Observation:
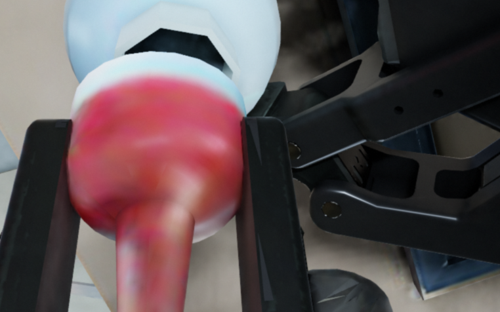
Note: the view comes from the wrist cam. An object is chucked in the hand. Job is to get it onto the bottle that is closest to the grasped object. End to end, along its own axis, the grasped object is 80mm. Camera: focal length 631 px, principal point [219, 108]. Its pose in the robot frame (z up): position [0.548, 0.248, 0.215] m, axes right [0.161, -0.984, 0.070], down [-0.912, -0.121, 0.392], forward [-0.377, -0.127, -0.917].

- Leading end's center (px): [160, 115]
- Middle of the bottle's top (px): [173, 85]
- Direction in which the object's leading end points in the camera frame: [-0.03, -0.71, 0.70]
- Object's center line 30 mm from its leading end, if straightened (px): [156, 203]
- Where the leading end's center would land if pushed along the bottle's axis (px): [160, 98]
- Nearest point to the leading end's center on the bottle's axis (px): [174, 101]
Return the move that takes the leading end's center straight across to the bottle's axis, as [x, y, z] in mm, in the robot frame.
[3.0, -2.1, 0.0]
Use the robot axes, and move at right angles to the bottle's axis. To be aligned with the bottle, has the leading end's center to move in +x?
Yes
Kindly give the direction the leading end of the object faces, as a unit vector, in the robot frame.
[0.38, 0.03, -0.92]
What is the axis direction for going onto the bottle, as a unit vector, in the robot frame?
[0.00, 0.00, -1.00]
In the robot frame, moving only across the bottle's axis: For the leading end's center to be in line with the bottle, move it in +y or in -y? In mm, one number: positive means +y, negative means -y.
-2.1
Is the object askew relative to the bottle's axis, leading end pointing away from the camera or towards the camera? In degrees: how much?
Towards, 22 degrees
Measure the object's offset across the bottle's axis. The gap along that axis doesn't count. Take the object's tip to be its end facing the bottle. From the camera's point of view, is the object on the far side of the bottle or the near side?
The far side
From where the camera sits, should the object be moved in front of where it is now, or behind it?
in front
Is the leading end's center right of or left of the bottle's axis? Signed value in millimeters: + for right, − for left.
-2.5
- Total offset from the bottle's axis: 3.7 mm
